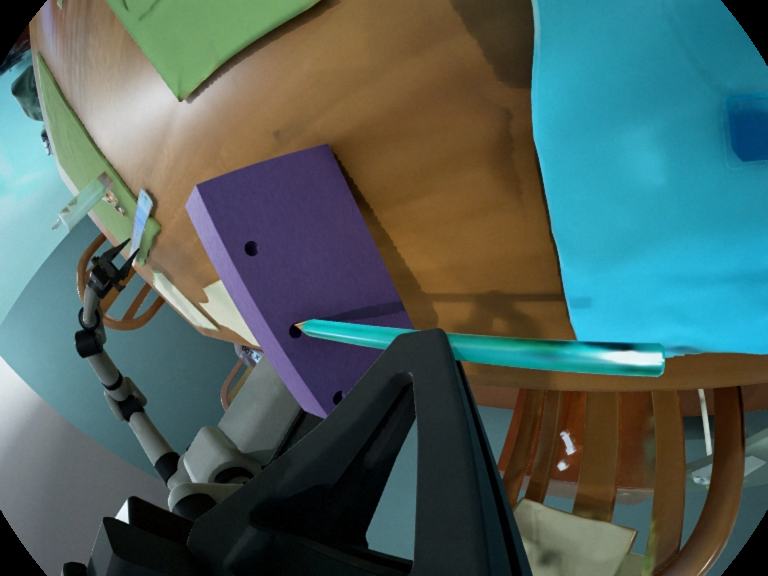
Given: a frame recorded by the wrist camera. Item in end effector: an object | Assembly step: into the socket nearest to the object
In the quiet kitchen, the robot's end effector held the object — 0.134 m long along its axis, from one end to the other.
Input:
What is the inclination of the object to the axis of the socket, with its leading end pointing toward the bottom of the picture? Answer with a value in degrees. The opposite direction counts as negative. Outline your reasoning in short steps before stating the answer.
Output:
Leading end at (294, 324)
50 mm back along its center line: (373, 336)
If it were straight, that would be at (368, 322)
The difference has a component of 13.8 px toward the bottom of the picture
At about 3.04 px/mm, that's 13.8 / 3.04 = 4.5 mm
Its back end leans asin(4.5 / 50) = 5° that way, so its leading end points toward the top of the picture
=> -5
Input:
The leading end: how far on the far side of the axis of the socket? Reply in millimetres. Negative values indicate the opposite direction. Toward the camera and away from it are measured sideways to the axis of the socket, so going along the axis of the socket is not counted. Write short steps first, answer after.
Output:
Leading end at (294, 324), socket at (296, 330)
Gap along the axis ≈ 1.1 mm
Pushed straight in, it lands at (293, 324)
Its miss has a component of 3.0 px nearer to the camera
Scale that way ≈ 1.89 px/mm
Offset = 3.0 / 1.89 = 1.6 mm
=> -1.6
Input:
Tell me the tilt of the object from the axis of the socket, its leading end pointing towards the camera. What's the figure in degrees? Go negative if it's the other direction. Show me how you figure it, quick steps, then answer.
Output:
Leading end at (294, 324)
50 mm back along its center line: (373, 336)
If it were straight, that would be at (368, 322)
The difference has a component of 4.6 px further from the camera
At about 2.24 px/mm, that's 4.6 / 2.24 = 2.1 mm
Its back end leans asin(2.1 / 50) = 2° that way, so its leading end points nearer to the camera
=> 2
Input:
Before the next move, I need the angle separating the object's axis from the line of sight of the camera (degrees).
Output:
31
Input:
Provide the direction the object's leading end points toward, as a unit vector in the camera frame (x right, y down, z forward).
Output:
[-0.74, 0.01, 0.68]
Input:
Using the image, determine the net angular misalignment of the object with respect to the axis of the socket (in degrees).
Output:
6
